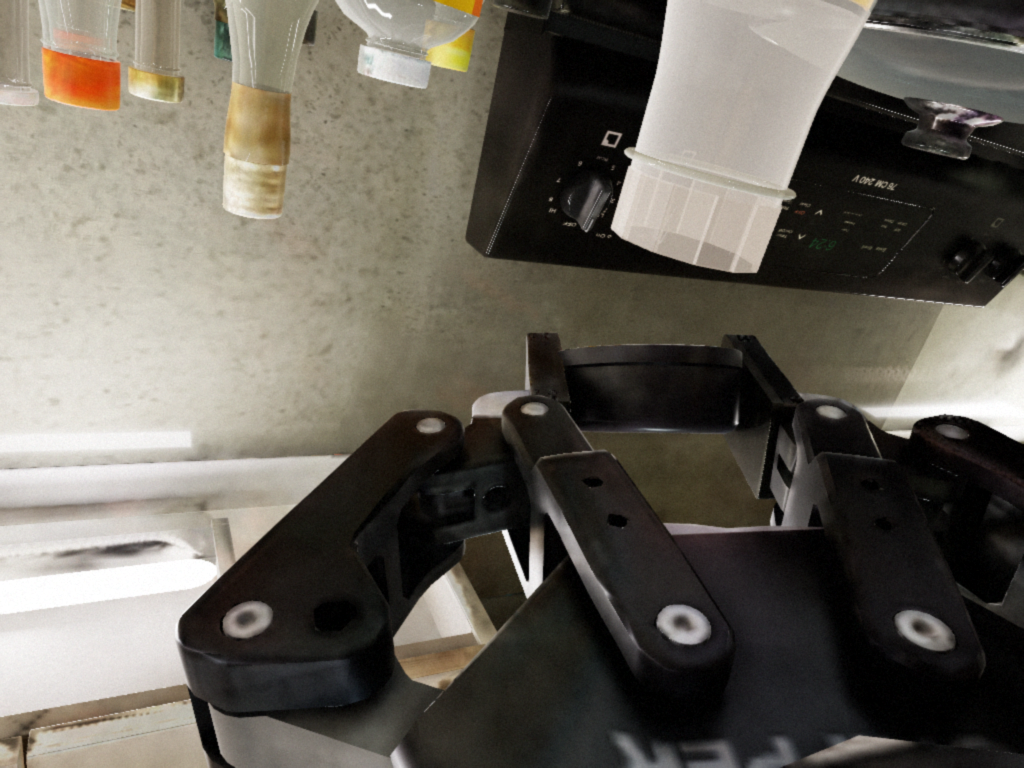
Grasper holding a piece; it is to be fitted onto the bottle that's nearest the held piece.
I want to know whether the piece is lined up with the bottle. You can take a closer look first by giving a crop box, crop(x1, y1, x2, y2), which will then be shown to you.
crop(520, 180, 880, 540)
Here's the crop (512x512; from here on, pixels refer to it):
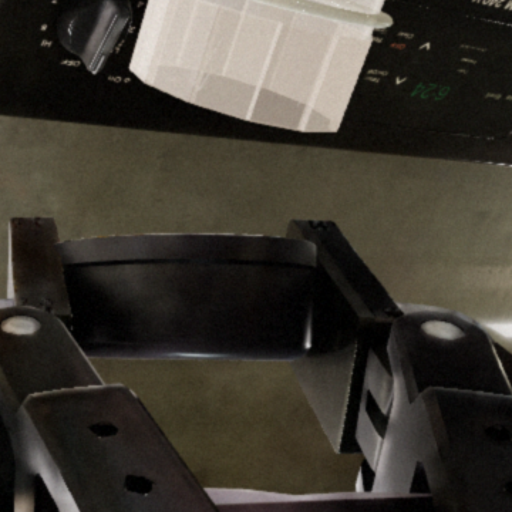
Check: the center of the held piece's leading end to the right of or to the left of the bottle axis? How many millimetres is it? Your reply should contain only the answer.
left, 0.6 mm
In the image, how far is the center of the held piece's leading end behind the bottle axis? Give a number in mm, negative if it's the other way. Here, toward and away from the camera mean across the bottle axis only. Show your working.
Leading end at [179, 245], bottle at [233, 95]
Gap along the axis ≈ 21.9 mm
Pushed straight on, it lands at [223, 113]
Its miss has a component of 20.0 px toward the viewer
Scale that way ≈ 1.16 px/mm
Offset = 20.0 / 1.16 = 17.2 mm
Final answer: -17.2
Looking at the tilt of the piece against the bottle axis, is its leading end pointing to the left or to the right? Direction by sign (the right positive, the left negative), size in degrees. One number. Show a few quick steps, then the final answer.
Leading end at [179, 245]
10 mm back along its center line: [179, 308]
If it were straight, that would be at [160, 301]
The difference has a component of 20.0 px to the right
At about 6.33 px/mm, that's 20.0 / 6.33 = 3.2 mm
Its tail end leans asin(3.2 / 10) = 19° that way, so its leading end points to the left
Final answer: -19
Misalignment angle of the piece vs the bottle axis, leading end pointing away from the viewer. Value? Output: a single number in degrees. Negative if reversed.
24
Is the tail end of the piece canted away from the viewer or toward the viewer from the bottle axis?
toward
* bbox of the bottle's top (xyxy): [130, 62, 339, 132]
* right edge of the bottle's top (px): [340, 126]
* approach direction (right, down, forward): [0.23, -0.89, -0.40]
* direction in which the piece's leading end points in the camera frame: [0.01, -1.00, 0.04]
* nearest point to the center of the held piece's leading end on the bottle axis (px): [193, 217]
